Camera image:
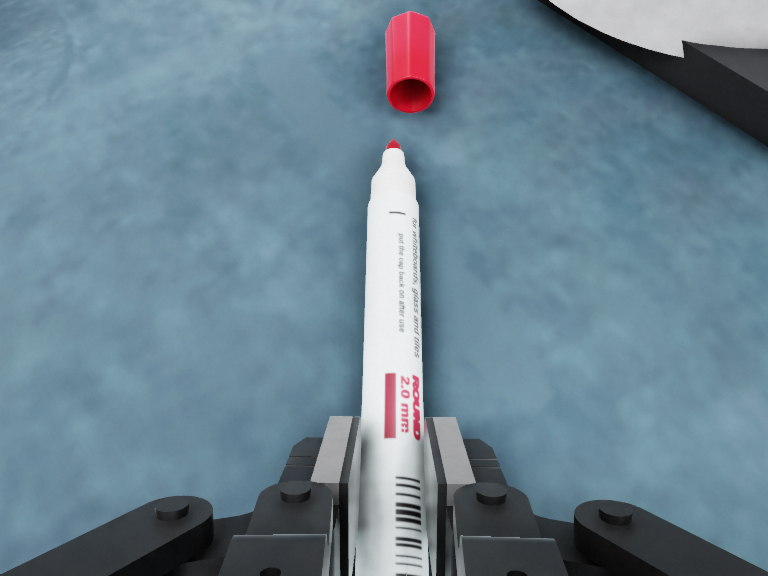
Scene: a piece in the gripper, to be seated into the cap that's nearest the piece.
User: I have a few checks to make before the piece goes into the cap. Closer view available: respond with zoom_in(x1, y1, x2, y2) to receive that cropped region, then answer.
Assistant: zoom_in(300, 80, 490, 270)
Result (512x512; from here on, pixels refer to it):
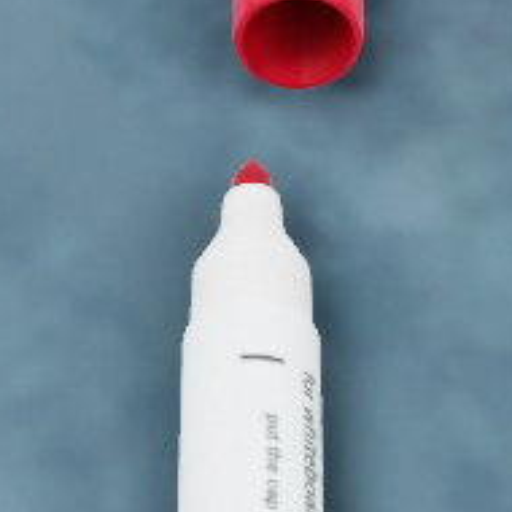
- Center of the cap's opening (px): (298, 41)
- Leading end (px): (252, 164)
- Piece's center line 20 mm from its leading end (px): (251, 298)
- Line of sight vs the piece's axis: 45 degrees
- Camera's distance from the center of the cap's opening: 23.0 cm
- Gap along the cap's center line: 19 mm
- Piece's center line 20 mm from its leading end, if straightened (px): (250, 299)
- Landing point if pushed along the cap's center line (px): (253, 52)
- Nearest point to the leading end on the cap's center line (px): (299, 154)

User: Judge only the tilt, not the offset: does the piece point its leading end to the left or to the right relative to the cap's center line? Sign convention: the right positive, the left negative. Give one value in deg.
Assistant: 0

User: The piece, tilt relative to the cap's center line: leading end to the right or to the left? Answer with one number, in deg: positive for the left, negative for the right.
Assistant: 0

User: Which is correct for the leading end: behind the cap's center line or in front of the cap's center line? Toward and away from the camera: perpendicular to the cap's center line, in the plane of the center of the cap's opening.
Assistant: Behind

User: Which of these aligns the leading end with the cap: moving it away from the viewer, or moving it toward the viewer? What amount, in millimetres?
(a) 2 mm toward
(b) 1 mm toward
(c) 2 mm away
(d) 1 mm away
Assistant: a
